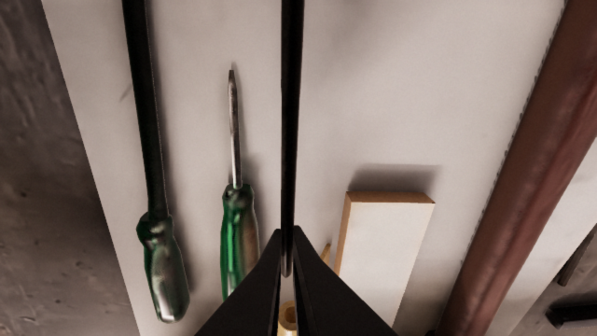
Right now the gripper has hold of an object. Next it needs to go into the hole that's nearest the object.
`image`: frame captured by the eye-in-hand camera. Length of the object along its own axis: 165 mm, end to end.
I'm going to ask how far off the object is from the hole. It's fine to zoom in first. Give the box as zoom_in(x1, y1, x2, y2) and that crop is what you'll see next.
zoom_in(210, 196, 350, 336)
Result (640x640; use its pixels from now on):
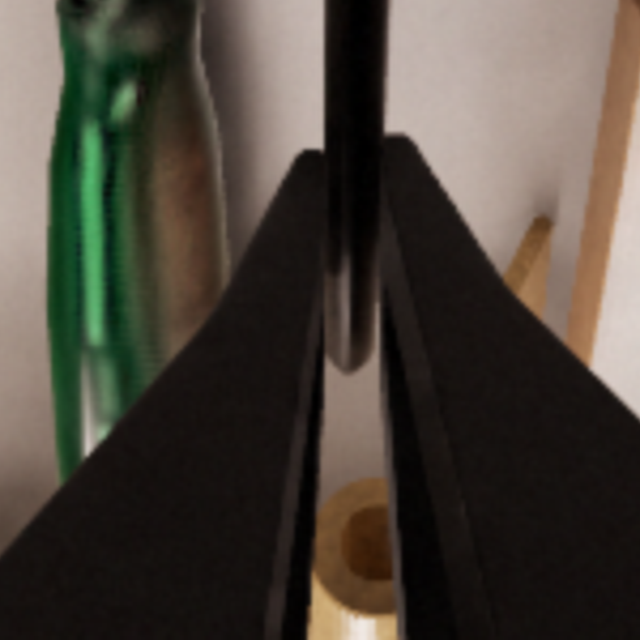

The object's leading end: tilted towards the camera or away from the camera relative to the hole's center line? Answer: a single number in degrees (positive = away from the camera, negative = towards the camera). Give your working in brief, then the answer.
Leading end at [349, 369]
50 mm back along its center line: [356, 53]
If it were straight, that would be at [355, 22]
The difference has a component of 28.9 px towards the camera
At about 5.22 px/mm, that's 28.9 / 5.22 = 5.5 mm
Its tail end leans asin(5.5 / 50) = 6° that way, so its leading end points away from the camera
Answer: 6

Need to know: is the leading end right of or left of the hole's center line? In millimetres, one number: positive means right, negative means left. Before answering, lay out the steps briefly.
Leading end at [349, 369], hole at [378, 542]
Gap along the axis ≈ 21.9 mm
Pushed straight in, it lands at [346, 490]
Its miss has a component of 33.1 px left
Scale that way ≈ 7.71 px/mm
Offset = 33.1 / 7.71 = 4.3 mm
Answer: -4.3

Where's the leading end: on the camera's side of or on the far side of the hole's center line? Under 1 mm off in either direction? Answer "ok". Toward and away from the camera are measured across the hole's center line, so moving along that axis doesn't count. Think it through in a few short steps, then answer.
Leading end at [349, 369], hole at [378, 542]
Gap along the axis ≈ 21.9 mm
Pushed straight in, it lands at [346, 490]
Its miss has a component of 51.3 px away from the camera
Scale that way ≈ 7.54 px/mm
Offset = 51.3 / 7.54 = 6.8 mm
Answer: far side

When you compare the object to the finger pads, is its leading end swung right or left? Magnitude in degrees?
0°

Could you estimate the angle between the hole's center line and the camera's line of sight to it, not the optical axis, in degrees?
34°

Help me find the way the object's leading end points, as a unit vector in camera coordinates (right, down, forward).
[-0.04, 0.87, 0.48]

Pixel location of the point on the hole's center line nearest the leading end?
[383, 418]
